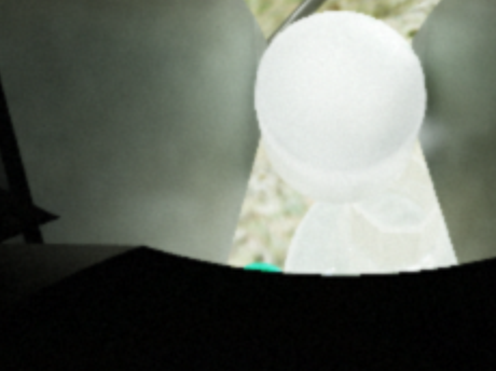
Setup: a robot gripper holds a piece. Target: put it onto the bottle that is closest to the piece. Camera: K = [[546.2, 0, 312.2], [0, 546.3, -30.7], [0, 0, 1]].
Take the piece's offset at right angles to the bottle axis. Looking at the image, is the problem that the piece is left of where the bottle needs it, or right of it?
It's left of it.
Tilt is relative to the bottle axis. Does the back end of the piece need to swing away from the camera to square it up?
Yes
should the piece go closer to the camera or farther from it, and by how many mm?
farther from the camera, 12.1 mm
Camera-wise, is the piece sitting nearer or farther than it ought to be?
nearer
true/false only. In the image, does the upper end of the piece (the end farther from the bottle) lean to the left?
false
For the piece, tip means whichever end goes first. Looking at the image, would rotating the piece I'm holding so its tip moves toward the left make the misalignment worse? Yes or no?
Yes
